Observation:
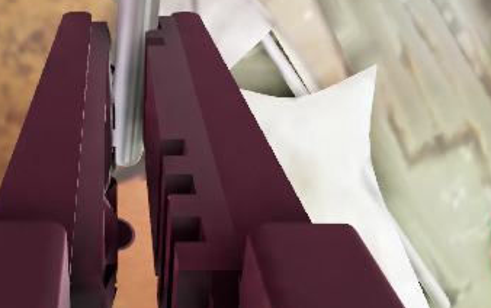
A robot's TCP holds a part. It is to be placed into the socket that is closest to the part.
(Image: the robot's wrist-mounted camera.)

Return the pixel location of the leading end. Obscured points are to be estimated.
(125, 154)

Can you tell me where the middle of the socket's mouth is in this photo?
(114, 233)

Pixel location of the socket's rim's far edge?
(115, 219)

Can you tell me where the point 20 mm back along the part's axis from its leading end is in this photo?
(135, 40)

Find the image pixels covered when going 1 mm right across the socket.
6.1

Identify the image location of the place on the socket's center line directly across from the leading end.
(123, 140)

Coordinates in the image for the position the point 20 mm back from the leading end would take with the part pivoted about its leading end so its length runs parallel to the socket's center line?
(137, 29)

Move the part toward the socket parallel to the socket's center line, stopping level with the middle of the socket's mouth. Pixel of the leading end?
(115, 250)

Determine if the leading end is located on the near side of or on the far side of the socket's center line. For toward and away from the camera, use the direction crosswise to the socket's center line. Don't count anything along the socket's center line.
Near side

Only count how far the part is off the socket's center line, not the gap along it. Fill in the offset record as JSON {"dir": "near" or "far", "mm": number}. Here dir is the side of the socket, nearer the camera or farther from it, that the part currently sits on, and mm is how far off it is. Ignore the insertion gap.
{"dir": "near", "mm": 3.3}

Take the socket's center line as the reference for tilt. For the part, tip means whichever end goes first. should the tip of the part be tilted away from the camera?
no

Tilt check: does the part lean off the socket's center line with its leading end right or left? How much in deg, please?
0 degrees

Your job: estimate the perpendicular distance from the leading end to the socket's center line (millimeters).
3.3 mm
